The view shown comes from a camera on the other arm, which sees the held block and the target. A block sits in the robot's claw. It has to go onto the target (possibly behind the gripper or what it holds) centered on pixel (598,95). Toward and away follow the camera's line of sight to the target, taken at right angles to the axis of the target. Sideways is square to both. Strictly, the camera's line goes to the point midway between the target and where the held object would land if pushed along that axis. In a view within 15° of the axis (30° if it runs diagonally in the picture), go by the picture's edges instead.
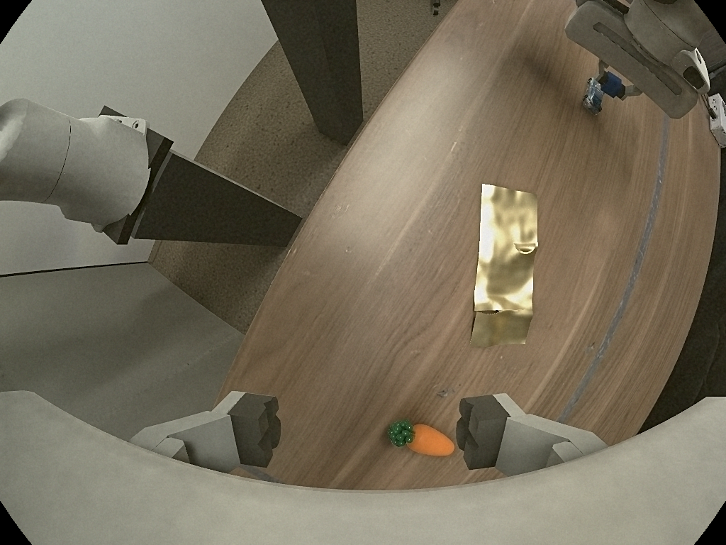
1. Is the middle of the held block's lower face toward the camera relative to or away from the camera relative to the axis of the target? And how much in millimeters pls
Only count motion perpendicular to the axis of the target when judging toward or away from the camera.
Hard to tell from this view: probably between 13.0 mm toward and 1.0 mm away. A closer look or another angle would help.
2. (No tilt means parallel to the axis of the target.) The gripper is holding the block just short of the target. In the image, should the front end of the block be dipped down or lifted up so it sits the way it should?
up
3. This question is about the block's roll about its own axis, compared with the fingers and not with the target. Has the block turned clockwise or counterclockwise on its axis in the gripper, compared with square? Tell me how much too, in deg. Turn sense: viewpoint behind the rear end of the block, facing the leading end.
Hard to tell from this view: probably between 9.0° clockwise and 19.0° counterclockwise. A closer look or another angle would help.
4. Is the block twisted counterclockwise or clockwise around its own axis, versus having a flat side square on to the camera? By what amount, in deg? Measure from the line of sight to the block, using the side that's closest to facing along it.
Unclear from this view: probably between 12.0° counterclockwise and 40.0° counterclockwise. I'd look again from closer, or from another side.
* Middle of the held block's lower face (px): (607, 88)
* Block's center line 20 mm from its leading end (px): (613, 82)
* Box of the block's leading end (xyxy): [600, 79, 613, 98]
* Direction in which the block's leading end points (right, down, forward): [0.15, 0.04, 0.99]
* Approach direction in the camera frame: [0.02, -0.06, 1.00]
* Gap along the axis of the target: 25.9 mm
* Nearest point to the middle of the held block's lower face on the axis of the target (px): (608, 88)
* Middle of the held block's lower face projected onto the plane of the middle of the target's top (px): (597, 95)
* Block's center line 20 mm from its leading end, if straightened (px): (615, 83)
